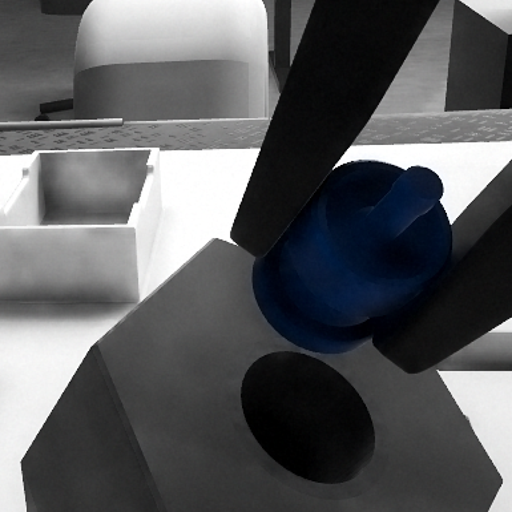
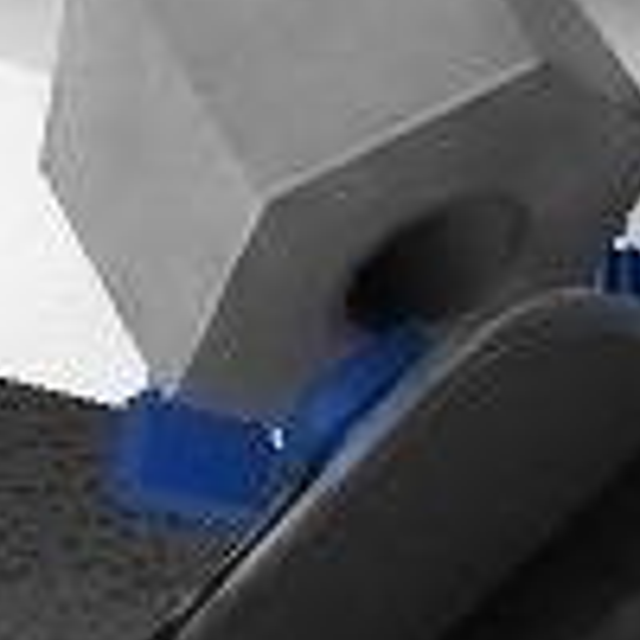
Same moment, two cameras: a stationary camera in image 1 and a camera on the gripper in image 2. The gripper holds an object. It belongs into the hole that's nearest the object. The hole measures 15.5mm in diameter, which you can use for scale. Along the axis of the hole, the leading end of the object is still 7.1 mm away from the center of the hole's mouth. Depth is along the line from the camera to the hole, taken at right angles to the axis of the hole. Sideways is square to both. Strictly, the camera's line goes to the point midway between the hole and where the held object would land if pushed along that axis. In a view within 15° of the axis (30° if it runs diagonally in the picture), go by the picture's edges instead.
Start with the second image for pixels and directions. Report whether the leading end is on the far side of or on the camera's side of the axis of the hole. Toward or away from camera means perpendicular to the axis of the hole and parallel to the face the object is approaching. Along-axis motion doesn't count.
Camera's side
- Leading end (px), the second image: x=350, y=380
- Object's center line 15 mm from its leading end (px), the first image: x=384, y=223
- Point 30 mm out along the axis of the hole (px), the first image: x=499, y=231
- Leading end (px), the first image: x=317, y=289
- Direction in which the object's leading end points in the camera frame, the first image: [-0.18, 0.37, 0.91]
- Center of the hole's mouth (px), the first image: x=308, y=414

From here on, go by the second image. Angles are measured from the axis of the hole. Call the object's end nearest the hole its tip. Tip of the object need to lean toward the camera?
No

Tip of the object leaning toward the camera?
Yes
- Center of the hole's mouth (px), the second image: x=428, y=269
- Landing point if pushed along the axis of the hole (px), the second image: x=309, y=312
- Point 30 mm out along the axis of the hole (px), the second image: x=616, y=562
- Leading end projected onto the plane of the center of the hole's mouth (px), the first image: x=284, y=327
